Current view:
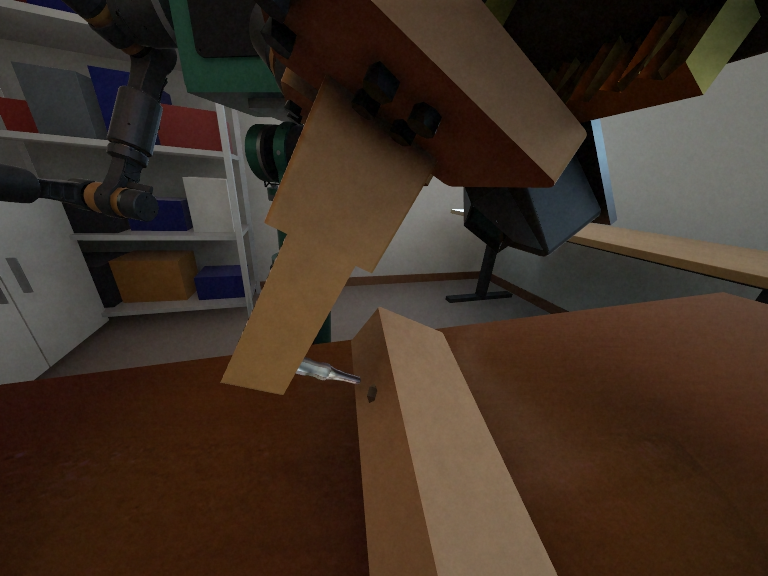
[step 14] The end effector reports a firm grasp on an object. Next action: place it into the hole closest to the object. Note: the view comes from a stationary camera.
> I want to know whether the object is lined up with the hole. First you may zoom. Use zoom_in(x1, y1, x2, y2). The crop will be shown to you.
zoom_in(260, 330, 410, 480)
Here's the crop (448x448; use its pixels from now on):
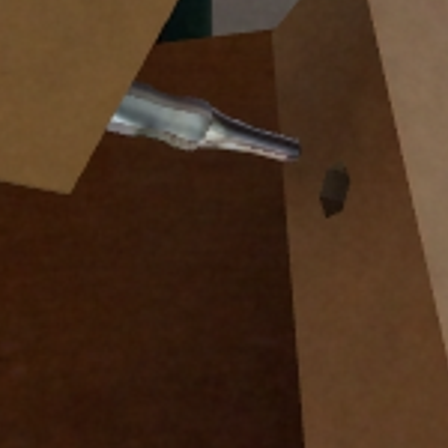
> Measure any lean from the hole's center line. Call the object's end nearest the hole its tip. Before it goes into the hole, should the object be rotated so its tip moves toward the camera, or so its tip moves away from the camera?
It should be rotated so its tip moves away from the camera.
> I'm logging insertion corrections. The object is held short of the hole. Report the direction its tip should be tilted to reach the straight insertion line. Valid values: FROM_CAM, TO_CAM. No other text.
FROM_CAM
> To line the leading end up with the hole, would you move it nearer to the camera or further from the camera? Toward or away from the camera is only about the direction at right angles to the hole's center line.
Further
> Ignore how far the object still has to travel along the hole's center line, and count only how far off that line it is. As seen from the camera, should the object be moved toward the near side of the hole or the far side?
far
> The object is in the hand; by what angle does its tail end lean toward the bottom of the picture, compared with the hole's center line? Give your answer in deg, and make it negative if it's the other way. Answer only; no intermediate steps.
-1
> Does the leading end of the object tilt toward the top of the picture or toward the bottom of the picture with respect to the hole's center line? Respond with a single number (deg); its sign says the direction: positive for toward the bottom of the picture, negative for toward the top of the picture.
1
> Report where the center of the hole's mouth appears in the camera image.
(334, 189)
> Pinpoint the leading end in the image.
(297, 152)
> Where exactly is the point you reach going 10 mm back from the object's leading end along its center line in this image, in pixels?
(202, 126)
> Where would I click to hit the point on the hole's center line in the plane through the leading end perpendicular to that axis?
(283, 177)
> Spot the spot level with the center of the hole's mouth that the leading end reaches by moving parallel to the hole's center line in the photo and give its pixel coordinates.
(347, 164)
